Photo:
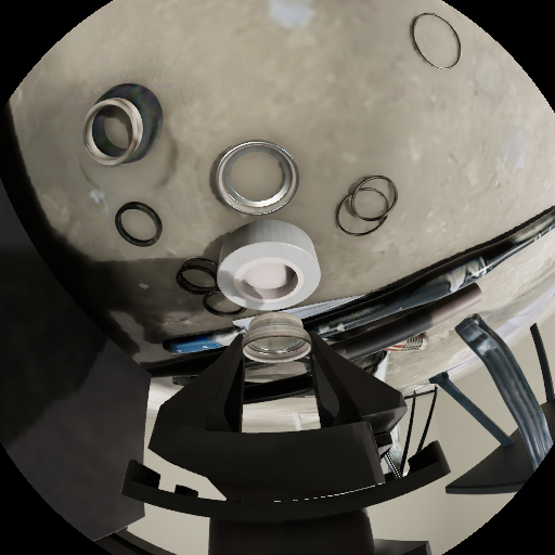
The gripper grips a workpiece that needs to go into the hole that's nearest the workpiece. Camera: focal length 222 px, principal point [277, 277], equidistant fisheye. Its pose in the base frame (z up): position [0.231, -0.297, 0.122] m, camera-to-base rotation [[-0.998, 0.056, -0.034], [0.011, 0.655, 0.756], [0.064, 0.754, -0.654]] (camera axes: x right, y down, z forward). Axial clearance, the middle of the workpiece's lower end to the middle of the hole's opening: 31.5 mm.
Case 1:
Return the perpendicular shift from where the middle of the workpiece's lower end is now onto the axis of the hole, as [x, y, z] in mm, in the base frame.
[2.7, -5.0, 0.0]
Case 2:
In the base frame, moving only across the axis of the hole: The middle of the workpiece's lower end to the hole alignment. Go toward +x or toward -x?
+x
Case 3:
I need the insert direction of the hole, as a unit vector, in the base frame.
[0.00, 0.00, -1.00]
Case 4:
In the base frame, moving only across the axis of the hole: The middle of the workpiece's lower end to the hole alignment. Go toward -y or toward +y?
-y
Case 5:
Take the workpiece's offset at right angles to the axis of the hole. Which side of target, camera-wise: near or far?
Far.
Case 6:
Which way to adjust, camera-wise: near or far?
Near.
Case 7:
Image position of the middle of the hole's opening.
[268, 282]
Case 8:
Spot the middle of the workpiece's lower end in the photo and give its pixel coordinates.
[275, 325]
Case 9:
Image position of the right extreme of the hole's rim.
[298, 280]
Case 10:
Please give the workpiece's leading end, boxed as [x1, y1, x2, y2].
[248, 311, 302, 337]
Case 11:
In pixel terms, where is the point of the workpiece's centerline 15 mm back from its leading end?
[276, 347]
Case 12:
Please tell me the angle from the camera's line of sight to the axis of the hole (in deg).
50°
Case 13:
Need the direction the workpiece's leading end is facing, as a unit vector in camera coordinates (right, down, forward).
[-0.05, -0.75, 0.66]
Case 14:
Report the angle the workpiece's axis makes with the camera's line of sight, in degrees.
61°
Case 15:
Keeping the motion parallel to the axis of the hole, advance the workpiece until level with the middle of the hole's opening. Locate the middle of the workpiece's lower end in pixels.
[273, 286]
